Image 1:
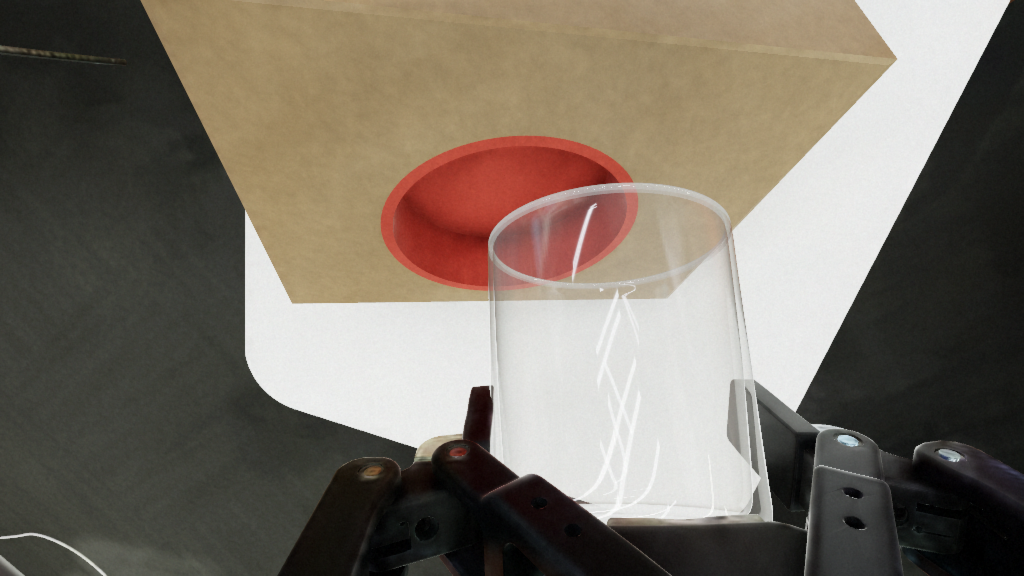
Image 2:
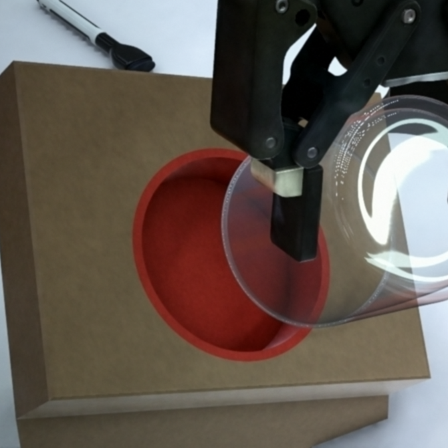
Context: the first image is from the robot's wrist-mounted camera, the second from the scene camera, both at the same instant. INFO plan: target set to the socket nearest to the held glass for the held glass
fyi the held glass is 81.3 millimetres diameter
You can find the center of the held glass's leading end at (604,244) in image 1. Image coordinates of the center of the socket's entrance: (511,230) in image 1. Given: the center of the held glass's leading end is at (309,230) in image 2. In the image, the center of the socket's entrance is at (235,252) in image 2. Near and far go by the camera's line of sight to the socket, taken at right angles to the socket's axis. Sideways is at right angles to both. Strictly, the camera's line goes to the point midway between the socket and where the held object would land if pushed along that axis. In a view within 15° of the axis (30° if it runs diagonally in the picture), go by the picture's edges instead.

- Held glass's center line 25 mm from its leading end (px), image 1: (609,312)
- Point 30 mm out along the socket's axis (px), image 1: (520,305)
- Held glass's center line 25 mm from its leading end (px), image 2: (339,221)
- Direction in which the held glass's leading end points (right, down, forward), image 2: [-0.54, 0.15, 0.83]
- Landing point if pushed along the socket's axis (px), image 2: (297,237)
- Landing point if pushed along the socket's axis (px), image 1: (599,221)
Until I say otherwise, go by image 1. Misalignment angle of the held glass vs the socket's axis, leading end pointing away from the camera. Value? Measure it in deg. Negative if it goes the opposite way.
-8
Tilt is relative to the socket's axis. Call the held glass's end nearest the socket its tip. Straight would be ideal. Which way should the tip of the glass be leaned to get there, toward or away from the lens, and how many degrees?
Away from the lens, 8°
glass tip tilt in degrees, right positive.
7
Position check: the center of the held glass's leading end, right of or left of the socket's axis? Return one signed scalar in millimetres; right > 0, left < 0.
31.5
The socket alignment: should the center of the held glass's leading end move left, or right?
Left
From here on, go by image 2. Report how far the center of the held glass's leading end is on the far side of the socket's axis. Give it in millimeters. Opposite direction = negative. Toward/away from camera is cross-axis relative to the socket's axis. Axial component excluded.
30.8
